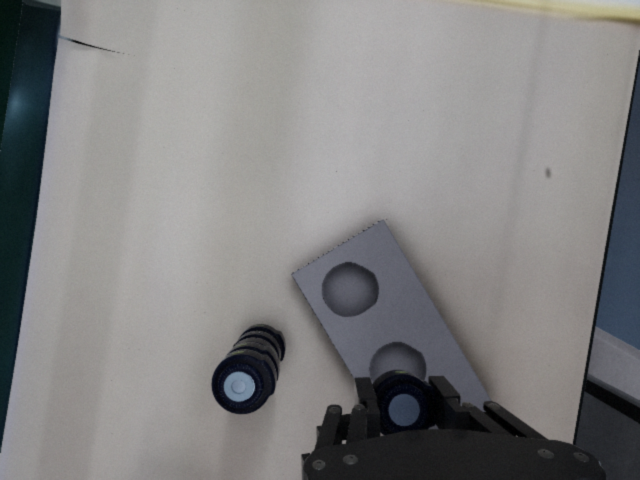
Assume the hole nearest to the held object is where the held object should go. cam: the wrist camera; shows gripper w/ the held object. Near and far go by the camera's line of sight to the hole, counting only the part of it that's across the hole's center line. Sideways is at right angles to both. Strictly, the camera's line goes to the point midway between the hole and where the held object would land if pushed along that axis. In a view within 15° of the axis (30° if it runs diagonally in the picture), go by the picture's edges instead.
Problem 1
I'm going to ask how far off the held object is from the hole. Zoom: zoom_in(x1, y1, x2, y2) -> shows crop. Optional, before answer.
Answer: zoom_in(310, 290, 470, 450)
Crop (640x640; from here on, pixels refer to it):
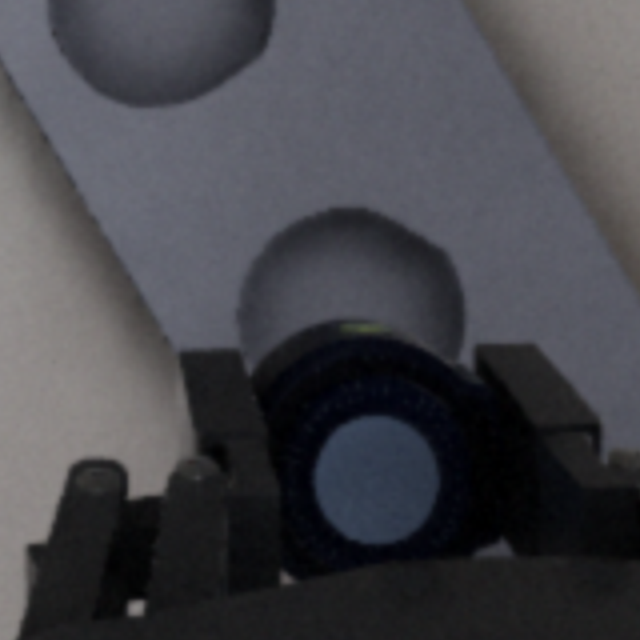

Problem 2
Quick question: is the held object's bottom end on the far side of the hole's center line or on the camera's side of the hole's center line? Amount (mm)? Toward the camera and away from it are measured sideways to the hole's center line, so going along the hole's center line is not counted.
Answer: 11.7 mm to the camera's side

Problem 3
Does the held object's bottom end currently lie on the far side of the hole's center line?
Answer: no

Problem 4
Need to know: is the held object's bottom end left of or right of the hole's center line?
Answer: left

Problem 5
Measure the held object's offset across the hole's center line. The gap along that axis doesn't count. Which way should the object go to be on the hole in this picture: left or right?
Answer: right

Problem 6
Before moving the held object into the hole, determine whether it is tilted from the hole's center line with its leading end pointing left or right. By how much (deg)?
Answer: 3° left
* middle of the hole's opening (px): (352, 317)
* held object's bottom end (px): (360, 443)
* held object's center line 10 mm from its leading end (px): (380, 472)
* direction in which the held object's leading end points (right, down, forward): [-0.02, 0.07, 1.00]
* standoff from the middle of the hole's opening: 64.4 mm
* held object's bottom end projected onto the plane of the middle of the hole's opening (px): (277, 273)
